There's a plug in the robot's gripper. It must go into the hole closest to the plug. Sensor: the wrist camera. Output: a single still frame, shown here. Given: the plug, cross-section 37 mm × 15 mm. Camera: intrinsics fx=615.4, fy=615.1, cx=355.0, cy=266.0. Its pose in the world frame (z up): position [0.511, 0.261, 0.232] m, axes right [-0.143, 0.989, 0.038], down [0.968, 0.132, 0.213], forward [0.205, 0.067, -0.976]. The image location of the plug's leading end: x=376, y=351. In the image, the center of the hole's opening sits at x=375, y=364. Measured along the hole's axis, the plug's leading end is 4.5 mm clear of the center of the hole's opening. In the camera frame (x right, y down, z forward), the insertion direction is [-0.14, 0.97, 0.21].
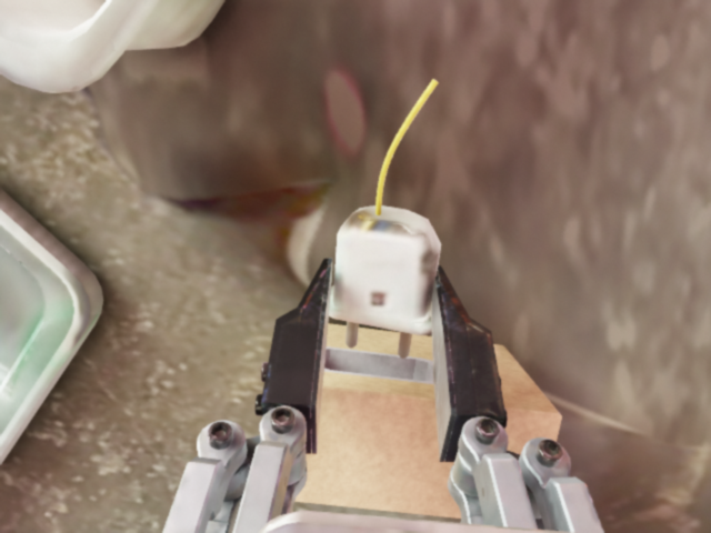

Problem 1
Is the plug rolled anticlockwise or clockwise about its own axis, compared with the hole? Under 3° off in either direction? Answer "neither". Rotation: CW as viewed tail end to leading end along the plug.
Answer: Clockwise
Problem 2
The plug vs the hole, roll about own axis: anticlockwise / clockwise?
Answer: Clockwise
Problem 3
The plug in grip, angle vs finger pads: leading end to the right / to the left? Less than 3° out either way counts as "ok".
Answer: ok
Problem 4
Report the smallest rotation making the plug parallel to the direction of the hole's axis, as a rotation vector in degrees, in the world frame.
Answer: [0, -23, -5]
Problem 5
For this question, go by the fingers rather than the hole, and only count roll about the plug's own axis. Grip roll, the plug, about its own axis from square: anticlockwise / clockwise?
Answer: Clockwise
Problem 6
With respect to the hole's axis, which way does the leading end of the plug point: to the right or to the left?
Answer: Right
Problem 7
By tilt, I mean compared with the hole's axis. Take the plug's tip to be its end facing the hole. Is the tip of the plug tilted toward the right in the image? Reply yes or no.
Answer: yes
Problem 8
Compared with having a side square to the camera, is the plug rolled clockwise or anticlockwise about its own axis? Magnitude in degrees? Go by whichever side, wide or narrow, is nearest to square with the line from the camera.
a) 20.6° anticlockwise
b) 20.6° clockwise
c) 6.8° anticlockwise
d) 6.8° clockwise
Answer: d
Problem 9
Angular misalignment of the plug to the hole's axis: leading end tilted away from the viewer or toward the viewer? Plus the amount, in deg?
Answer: Away, 23.9°
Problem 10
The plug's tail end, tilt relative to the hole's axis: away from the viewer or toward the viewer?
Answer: Toward
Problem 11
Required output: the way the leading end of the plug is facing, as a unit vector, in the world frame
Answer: [0.91, 0.09, -0.40]
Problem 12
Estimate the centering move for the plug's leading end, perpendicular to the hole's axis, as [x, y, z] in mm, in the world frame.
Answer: [0.0, 0.3, 0.3]
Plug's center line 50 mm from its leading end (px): x=390, y=222
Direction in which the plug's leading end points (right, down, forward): [-0.06, 0.81, 0.58]
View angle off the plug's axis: 46.9°
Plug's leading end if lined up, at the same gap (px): x=377, y=351
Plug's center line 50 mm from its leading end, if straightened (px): x=400, y=202
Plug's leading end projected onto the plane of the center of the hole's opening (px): x=374, y=363
